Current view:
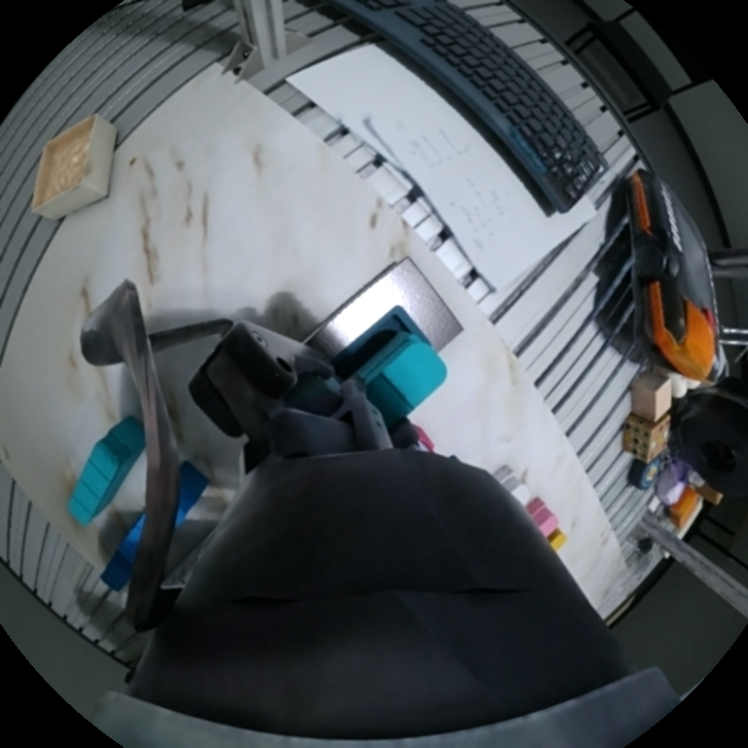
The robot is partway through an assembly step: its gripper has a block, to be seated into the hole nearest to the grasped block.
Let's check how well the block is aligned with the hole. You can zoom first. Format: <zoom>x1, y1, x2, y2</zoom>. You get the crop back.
<zoom>290, 260, 490, 460</zoom>
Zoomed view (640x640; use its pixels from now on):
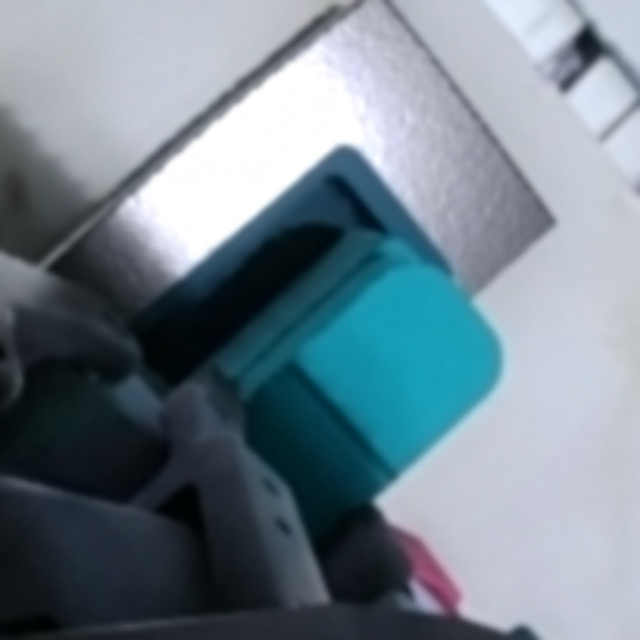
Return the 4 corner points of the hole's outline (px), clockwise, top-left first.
[107, 362], [335, 166], [430, 285], [211, 475]
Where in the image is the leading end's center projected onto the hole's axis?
[275, 325]
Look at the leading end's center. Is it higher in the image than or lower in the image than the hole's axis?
lower
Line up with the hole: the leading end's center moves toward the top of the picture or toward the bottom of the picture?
up
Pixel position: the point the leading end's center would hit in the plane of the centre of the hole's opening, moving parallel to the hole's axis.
[298, 366]
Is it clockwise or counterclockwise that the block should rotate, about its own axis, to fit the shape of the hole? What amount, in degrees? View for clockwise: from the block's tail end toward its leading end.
2° clockwise
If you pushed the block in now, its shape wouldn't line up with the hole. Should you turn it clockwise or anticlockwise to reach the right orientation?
Turn it clockwise.
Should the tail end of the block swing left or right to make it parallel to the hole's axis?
right
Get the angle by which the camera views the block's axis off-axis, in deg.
12
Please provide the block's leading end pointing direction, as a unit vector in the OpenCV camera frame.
[-0.10, -0.16, 0.98]
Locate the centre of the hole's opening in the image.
[272, 323]
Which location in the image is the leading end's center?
[301, 369]
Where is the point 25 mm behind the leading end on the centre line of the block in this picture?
[317, 389]
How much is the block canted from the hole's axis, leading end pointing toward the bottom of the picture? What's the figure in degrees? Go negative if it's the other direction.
+3
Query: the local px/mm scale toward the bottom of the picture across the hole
4.3
